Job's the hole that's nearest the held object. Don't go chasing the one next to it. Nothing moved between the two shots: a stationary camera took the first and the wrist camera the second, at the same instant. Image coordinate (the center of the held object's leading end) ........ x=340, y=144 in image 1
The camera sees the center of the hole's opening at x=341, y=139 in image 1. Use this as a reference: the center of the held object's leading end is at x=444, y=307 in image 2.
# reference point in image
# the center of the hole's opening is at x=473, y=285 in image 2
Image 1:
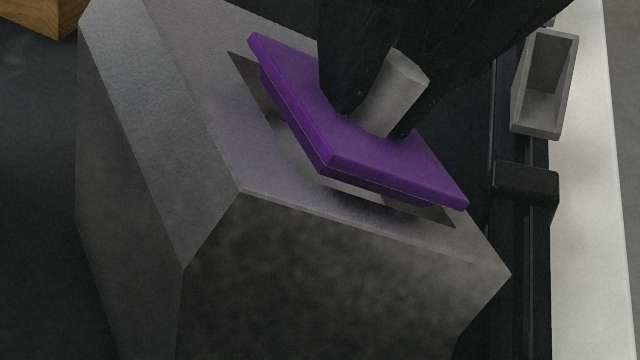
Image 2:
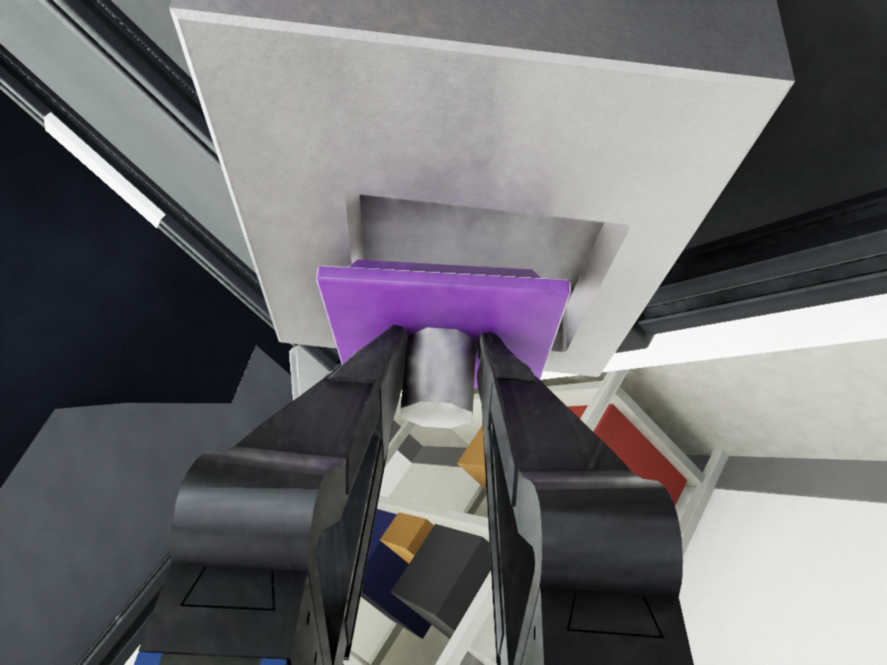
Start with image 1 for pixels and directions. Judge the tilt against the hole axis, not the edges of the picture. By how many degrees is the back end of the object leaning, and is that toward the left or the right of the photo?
2°, toward the right.
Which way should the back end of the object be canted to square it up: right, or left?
It should be canted left.
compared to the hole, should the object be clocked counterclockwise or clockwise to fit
clockwise
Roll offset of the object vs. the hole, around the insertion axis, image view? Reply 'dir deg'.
ccw 3
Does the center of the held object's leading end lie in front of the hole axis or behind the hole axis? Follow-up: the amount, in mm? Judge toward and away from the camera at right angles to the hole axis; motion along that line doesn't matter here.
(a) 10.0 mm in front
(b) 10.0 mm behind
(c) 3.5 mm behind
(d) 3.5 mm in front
a
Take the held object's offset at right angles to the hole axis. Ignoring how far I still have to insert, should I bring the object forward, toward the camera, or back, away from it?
I should bring it back.
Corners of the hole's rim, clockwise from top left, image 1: x=225, y=49, x=373, y=108, x=457, y=229, x=300, y=177
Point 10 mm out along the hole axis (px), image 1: x=361, y=111
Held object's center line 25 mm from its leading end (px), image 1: x=397, y=72
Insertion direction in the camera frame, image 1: [-0.56, 0.74, 0.37]
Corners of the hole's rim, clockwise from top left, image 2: x=344, y=192, x=631, y=225, x=565, y=352, x=357, y=329
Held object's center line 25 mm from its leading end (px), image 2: x=437, y=403
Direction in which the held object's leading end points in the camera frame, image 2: [0.06, -0.89, 0.46]
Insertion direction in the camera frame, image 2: [0.09, -0.88, 0.47]
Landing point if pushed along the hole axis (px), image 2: x=445, y=300
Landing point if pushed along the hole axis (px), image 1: x=335, y=150
